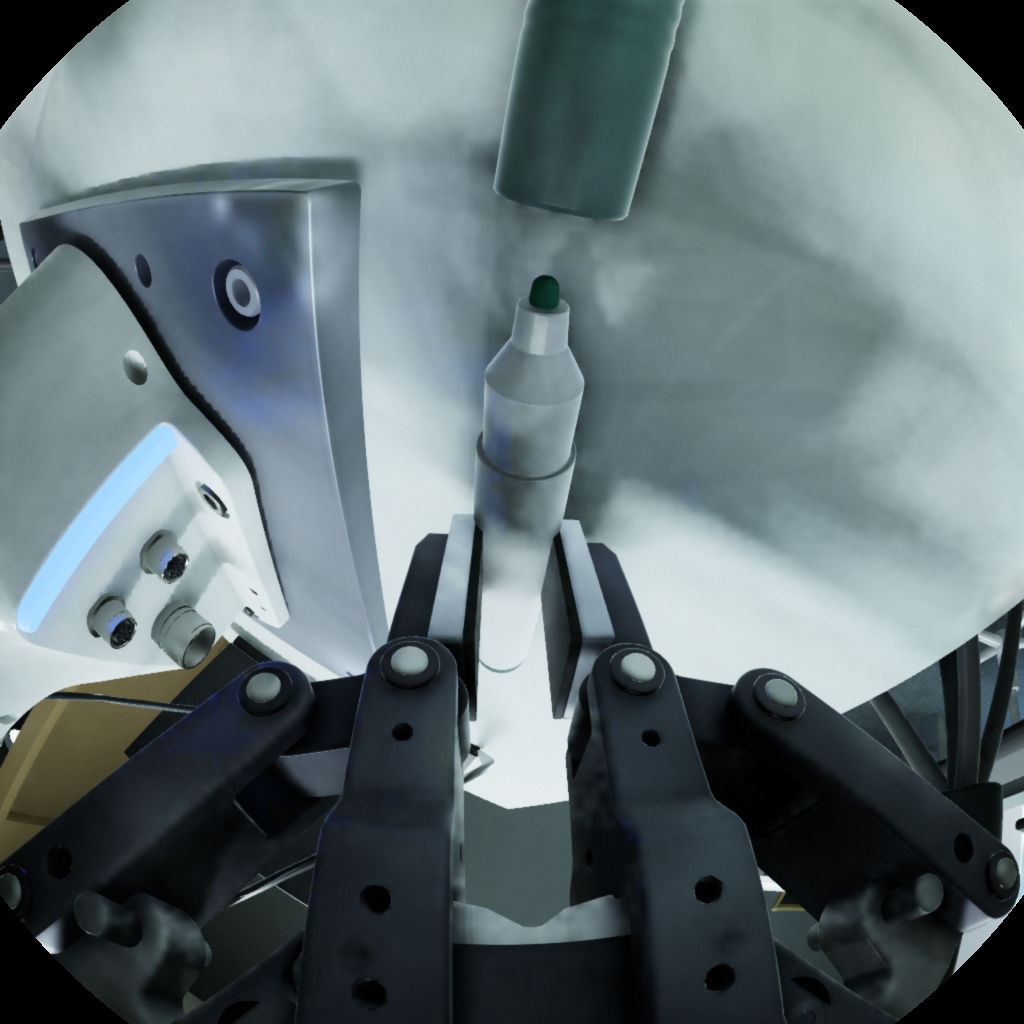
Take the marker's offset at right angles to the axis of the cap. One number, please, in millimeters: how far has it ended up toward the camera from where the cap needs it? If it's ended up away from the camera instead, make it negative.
+2.7 mm
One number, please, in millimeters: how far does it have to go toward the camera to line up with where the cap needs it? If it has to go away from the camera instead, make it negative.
-2.7 mm
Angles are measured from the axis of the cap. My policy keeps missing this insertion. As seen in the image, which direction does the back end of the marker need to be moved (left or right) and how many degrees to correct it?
Left, 5 degrees
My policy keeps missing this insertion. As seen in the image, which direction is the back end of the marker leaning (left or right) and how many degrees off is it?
Right, 5 degrees
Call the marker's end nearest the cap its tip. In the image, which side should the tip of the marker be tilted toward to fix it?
Right
